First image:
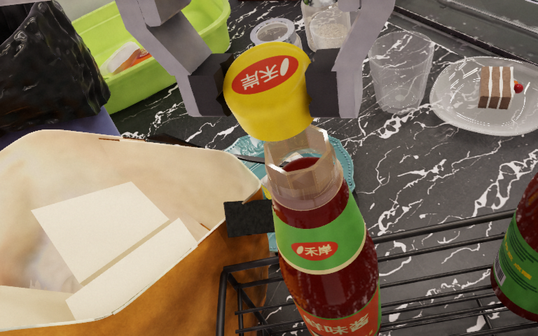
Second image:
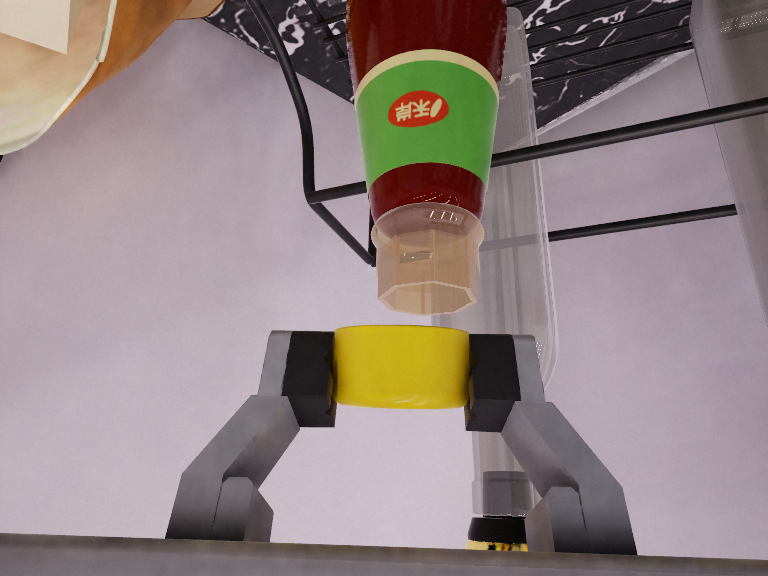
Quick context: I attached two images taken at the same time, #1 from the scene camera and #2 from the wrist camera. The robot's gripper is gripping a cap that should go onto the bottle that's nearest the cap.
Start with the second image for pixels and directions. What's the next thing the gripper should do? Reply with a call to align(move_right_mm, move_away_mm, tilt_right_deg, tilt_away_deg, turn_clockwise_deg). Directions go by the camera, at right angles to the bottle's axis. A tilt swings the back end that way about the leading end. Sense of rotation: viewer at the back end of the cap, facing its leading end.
align(6.3, 10.1, 1, -12, 0)
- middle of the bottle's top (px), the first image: (296, 147)
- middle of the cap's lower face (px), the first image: (278, 104)
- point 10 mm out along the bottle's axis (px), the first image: (291, 128)
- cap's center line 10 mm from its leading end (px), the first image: (270, 87)
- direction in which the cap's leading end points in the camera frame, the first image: [0.28, 0.44, 0.85]
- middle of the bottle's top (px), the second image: (427, 299)
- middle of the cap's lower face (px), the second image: (401, 331)
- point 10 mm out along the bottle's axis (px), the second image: (428, 337)
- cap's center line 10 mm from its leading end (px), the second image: (400, 375)
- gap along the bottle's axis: 1.17 cm
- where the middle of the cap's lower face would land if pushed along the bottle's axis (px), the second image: (402, 284)
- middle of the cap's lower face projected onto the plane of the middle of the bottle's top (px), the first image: (285, 126)
